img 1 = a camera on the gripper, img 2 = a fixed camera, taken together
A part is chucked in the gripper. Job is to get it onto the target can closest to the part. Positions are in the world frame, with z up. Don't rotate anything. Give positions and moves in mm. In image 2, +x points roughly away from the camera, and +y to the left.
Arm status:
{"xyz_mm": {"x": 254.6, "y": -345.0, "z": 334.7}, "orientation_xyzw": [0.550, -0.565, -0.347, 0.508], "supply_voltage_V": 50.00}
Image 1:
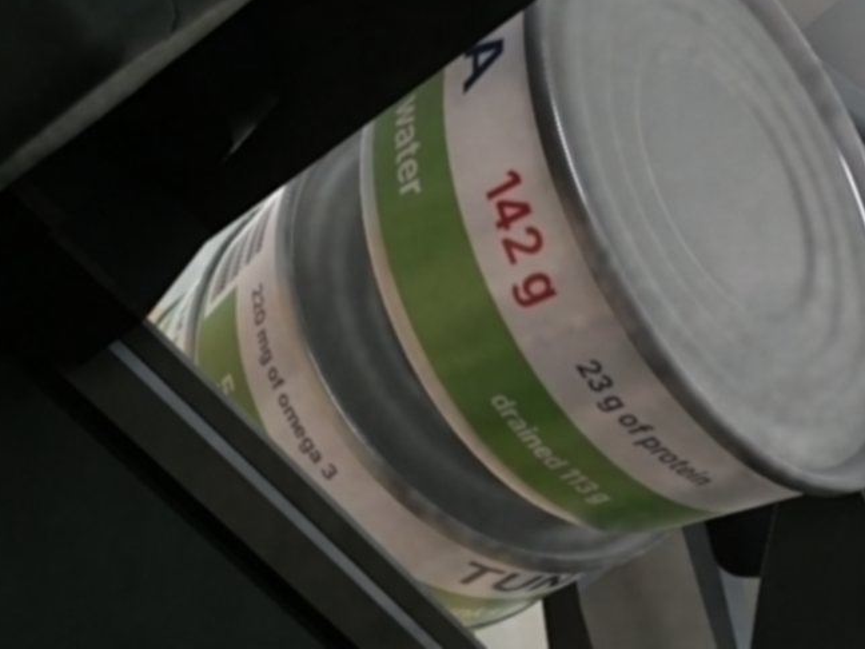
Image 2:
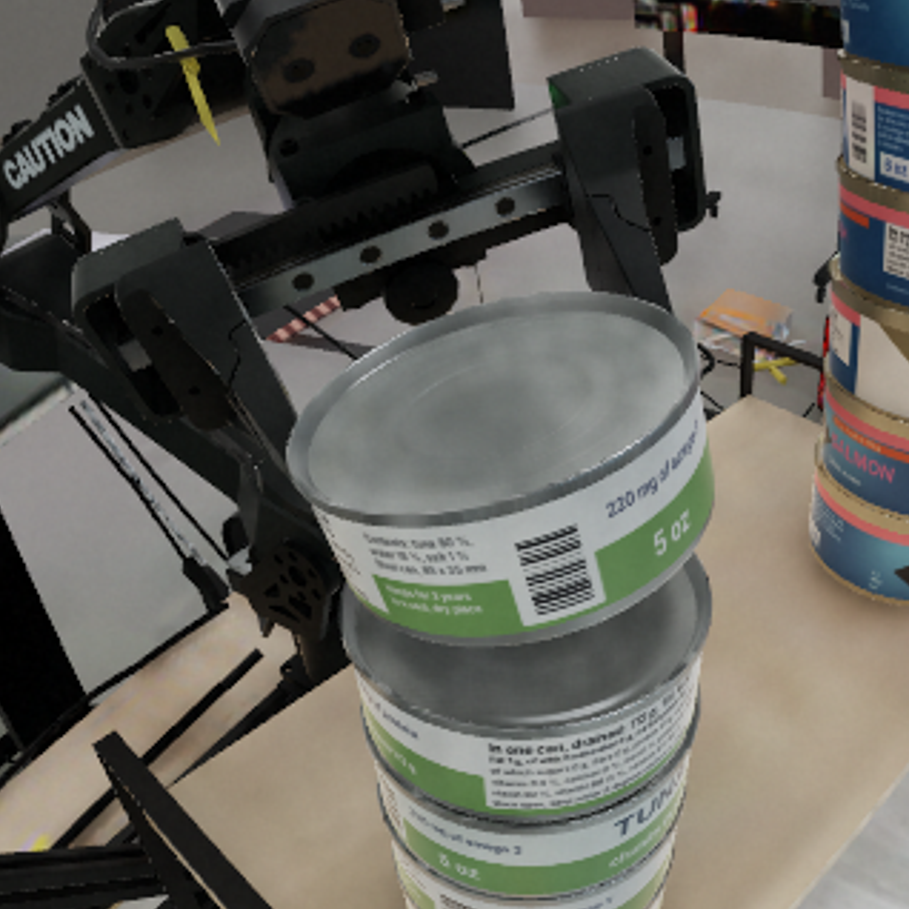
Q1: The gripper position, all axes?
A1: {"x": 254.6, "y": -345.0, "z": 334.7}

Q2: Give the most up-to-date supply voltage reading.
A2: 50.00 V

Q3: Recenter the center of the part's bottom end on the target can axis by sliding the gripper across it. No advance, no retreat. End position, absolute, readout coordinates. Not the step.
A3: {"x": 250.8, "y": -342.7, "z": 334.7}
